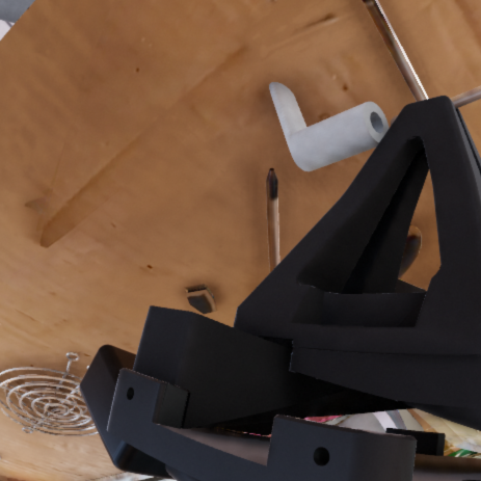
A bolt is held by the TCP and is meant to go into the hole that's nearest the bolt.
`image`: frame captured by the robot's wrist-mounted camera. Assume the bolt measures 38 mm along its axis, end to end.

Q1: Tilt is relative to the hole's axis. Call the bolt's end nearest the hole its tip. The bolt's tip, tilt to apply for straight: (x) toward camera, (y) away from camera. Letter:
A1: y

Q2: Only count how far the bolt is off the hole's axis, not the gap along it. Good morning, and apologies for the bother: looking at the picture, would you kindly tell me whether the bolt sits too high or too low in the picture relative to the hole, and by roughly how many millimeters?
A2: Too low, by 3.1 mm

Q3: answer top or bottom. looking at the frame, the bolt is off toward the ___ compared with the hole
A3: bottom

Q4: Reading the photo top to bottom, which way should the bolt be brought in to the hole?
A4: Toward the top

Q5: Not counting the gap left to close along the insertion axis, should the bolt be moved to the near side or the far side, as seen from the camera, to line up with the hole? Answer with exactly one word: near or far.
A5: near

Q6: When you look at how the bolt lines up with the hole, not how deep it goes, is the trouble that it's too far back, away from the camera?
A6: Yes

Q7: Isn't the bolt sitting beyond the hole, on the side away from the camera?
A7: Yes
